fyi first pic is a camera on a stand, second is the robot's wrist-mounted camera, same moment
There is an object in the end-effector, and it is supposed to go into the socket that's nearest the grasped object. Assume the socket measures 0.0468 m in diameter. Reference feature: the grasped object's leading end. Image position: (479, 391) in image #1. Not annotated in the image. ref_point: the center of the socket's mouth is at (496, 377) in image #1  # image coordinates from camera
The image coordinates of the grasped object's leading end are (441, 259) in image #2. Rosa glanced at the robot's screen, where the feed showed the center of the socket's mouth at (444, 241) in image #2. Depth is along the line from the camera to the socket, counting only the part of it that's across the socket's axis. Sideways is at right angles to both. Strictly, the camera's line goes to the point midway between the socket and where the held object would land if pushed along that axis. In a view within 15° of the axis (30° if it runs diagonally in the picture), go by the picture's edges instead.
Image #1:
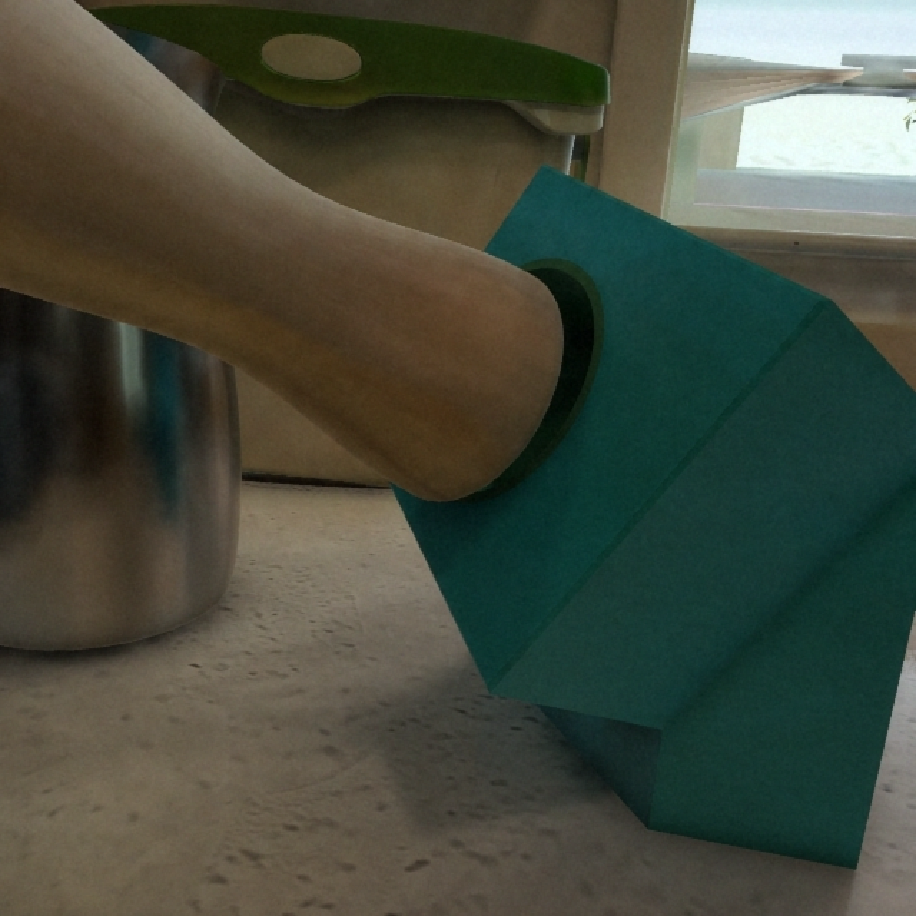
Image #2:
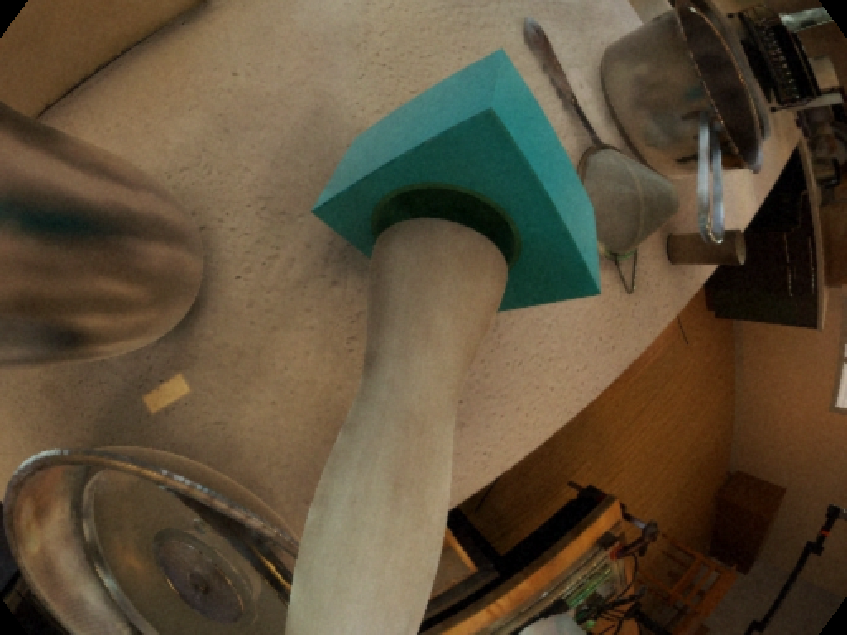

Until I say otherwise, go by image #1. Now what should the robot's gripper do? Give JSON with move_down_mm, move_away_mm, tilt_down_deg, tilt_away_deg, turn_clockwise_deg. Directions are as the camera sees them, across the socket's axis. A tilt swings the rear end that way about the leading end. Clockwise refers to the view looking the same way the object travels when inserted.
{"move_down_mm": -3.8, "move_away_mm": 3.1, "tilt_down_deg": -1, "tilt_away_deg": 0, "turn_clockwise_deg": 0}
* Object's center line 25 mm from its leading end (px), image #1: (369, 332)
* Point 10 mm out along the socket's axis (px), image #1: (458, 355)
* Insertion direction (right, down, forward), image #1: [0.74, 0.34, 0.57]
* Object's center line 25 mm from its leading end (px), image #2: (425, 325)
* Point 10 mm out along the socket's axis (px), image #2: (438, 264)
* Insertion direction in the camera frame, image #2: [0.22, -0.87, 0.44]
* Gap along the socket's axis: 4 mm
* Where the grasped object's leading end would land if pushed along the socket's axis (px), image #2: (443, 250)
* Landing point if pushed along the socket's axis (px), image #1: (495, 399)
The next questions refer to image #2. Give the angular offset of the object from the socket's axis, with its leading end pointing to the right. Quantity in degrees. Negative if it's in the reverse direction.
0
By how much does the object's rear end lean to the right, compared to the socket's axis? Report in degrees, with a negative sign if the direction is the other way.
0
